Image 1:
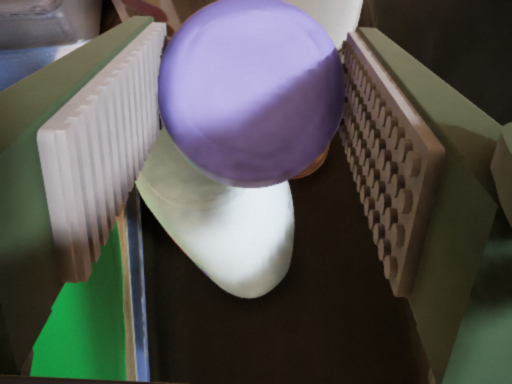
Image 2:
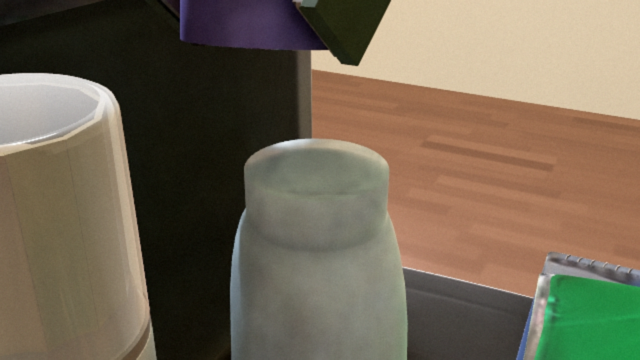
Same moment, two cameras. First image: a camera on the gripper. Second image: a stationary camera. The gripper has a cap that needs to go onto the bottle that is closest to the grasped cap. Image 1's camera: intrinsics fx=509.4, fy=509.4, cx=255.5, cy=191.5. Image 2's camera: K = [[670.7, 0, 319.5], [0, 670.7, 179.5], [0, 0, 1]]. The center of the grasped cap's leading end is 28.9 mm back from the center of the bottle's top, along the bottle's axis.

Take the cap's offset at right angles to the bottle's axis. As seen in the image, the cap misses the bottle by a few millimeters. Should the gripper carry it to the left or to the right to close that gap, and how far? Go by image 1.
To the left, 17.5 mm
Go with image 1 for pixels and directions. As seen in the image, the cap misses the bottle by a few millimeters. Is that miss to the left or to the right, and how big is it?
To the right, 17.5 mm
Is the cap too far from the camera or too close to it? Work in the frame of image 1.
Too close to the camera, by 8.5 mm.
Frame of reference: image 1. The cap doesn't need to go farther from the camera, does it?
Yes, it does.
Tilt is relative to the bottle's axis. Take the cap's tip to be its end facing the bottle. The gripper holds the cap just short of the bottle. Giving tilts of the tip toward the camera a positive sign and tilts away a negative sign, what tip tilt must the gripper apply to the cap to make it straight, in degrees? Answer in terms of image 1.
+12°
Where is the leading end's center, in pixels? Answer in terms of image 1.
[250, 103]
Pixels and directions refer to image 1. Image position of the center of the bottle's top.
[192, 137]
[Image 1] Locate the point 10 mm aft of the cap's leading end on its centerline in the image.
[251, 90]
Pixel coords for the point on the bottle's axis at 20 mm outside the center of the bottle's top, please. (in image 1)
[180, 107]
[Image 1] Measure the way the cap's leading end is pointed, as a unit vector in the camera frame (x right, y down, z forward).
[-0.03, 0.10, 0.99]
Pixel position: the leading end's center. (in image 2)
[262, 43]
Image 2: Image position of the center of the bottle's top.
[316, 166]
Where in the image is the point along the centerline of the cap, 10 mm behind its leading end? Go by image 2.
[264, 3]
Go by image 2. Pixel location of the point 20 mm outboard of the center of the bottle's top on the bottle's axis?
[317, 93]
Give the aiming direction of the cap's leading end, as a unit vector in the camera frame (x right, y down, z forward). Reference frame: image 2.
[-0.05, 0.97, 0.25]
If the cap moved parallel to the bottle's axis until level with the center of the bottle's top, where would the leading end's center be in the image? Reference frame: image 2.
[266, 145]
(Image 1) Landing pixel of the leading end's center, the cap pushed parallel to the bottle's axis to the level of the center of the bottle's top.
[255, 147]
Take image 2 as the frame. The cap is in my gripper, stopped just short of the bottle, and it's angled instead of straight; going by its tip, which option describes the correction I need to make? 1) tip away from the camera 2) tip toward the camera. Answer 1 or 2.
1
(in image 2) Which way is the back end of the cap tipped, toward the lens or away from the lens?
Away from the lens
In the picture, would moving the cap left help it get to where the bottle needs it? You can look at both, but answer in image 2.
No
